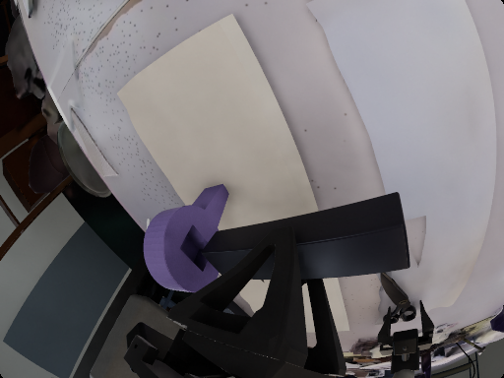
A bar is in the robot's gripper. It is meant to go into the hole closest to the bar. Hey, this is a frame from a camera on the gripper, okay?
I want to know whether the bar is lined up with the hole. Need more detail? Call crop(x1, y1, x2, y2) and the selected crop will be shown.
crop(160, 98, 440, 378)
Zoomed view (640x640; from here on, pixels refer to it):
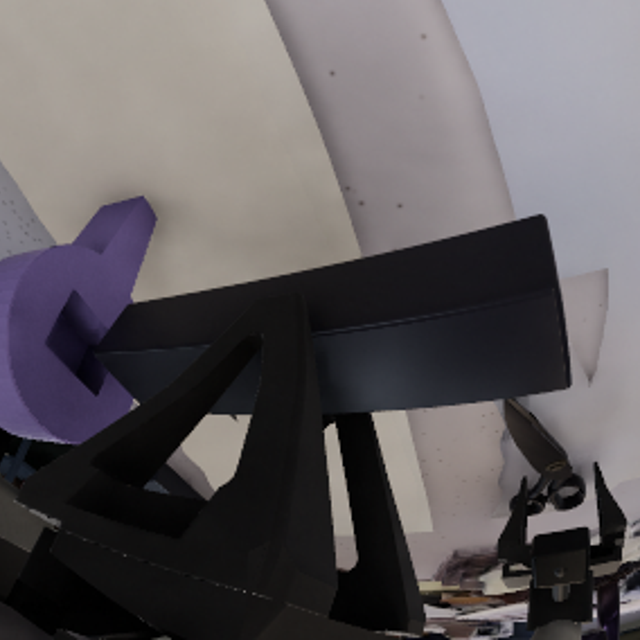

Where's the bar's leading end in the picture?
[136, 358]

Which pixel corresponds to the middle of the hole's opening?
[85, 343]

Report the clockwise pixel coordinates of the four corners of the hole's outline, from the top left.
[73, 287], [119, 343], [97, 397], [44, 343]

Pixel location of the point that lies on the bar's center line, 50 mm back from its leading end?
[240, 351]

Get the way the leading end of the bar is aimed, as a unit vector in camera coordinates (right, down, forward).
[-0.75, 0.25, 0.61]

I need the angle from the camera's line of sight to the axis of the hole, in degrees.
48.7°

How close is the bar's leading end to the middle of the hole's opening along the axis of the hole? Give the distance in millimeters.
20.9 mm

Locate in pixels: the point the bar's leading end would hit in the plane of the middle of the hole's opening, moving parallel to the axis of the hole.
[94, 359]

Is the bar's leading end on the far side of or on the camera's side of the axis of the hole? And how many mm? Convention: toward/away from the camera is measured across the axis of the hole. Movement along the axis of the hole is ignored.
Far side, 5.2 mm

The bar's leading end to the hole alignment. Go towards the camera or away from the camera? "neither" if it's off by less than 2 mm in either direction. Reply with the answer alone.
Towards

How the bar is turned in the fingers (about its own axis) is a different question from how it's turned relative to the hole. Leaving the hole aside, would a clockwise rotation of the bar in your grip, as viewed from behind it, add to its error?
Yes

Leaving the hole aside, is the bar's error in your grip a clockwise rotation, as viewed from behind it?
Yes

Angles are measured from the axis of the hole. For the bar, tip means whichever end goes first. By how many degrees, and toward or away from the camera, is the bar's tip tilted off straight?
14.0 degrees, away from the camera.

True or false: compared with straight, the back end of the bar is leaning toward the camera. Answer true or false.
true

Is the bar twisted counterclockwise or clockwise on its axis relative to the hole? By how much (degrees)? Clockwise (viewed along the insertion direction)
Clockwise, 6.8°

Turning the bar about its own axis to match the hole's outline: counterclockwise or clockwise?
Counterclockwise
